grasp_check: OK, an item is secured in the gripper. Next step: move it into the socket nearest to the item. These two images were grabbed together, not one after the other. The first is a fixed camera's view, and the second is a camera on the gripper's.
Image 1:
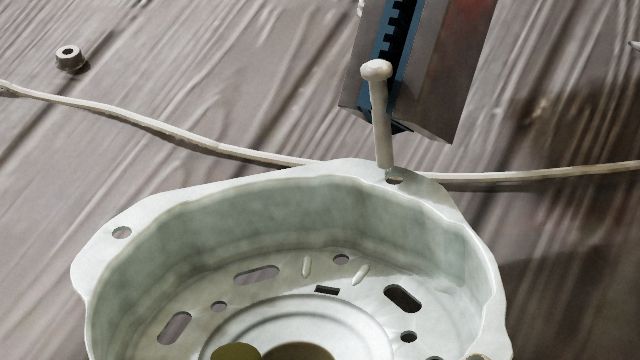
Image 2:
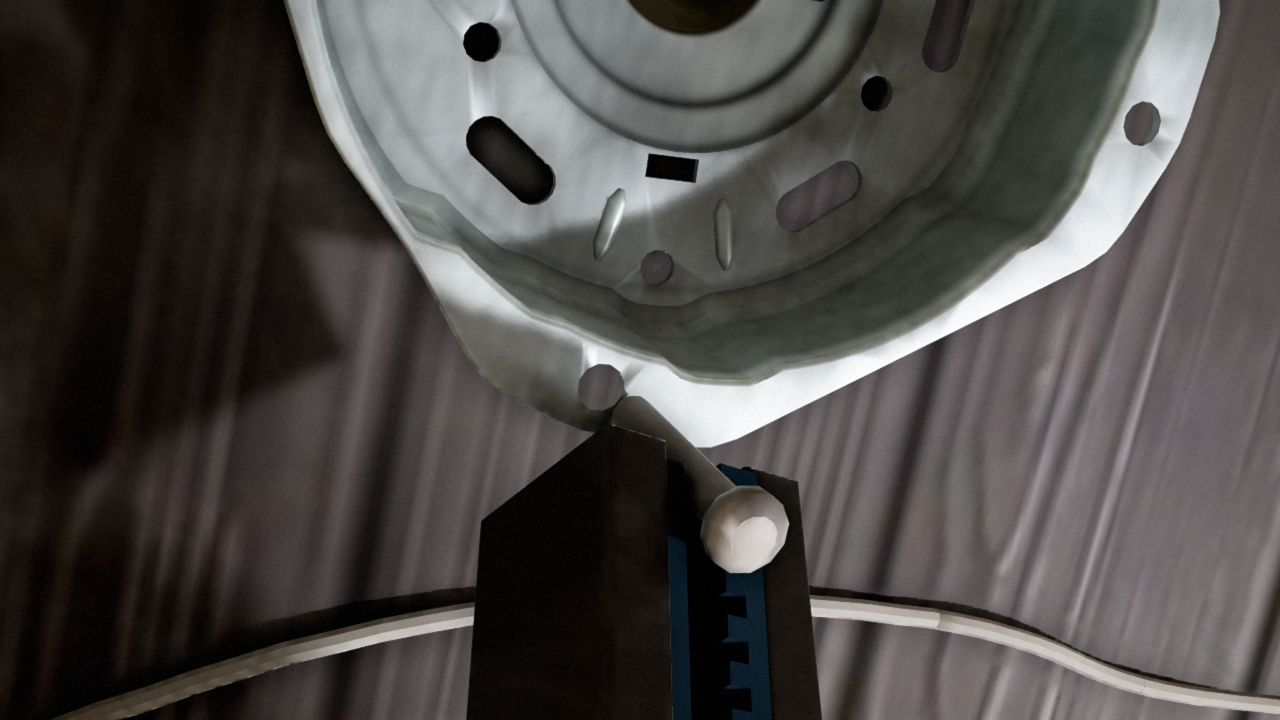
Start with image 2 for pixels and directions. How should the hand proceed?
Swing the item's tail end 2° left and 7° toward the top of the picture, pivoting on its leading end. Move the item 0.2 cm left and 0.2 cm toward the top of the picture. Then guide it straight in.
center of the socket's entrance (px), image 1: [394, 178]
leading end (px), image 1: [385, 166]
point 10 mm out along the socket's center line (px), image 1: [392, 145]
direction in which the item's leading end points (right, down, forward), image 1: [0.10, 0.85, 0.52]
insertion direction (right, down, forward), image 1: [0.08, 0.78, 0.63]
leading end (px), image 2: [629, 413]
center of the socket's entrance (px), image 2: [600, 387]
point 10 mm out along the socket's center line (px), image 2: [635, 414]
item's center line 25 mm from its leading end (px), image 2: [740, 526]
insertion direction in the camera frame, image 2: [-0.34, -0.23, 0.91]
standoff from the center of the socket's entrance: 0.2 cm
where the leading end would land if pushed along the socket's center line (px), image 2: [623, 408]
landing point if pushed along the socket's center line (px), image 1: [386, 171]
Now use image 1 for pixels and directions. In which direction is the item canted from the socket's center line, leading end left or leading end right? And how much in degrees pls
right, 1°
